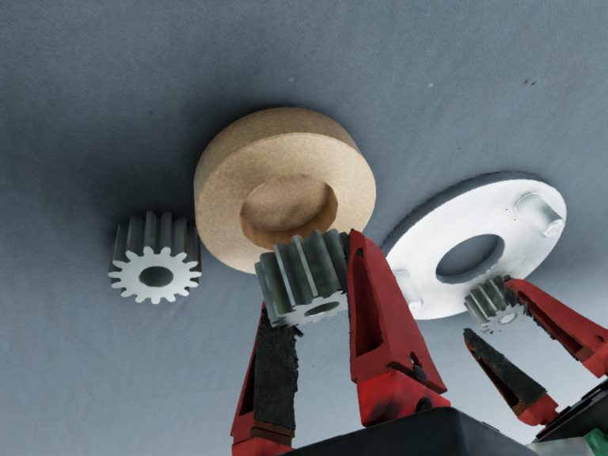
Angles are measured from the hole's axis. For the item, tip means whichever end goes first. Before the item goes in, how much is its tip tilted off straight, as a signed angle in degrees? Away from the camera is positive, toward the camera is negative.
-21°
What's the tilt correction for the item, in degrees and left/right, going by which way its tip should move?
2° right
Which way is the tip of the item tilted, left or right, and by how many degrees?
Left, 2 degrees
